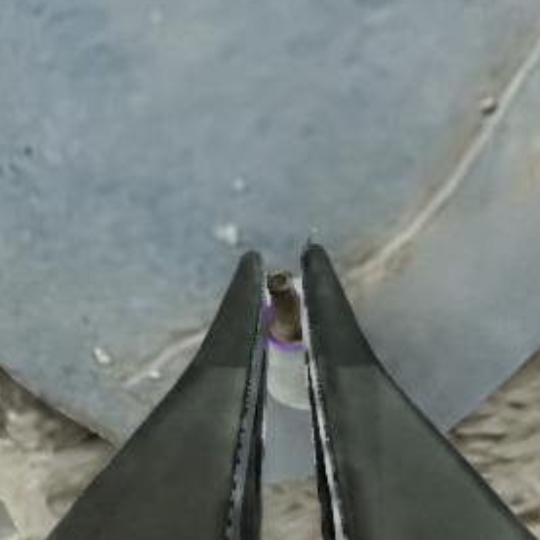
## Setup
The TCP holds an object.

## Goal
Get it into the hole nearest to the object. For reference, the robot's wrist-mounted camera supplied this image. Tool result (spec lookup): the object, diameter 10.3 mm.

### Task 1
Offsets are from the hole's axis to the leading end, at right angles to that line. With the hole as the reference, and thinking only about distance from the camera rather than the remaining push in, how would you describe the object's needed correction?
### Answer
Further from the camera
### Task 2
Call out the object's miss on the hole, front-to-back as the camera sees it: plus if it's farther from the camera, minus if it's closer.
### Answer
-8.3 mm
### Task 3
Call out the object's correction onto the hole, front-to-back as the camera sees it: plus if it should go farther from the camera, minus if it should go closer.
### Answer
+8.3 mm
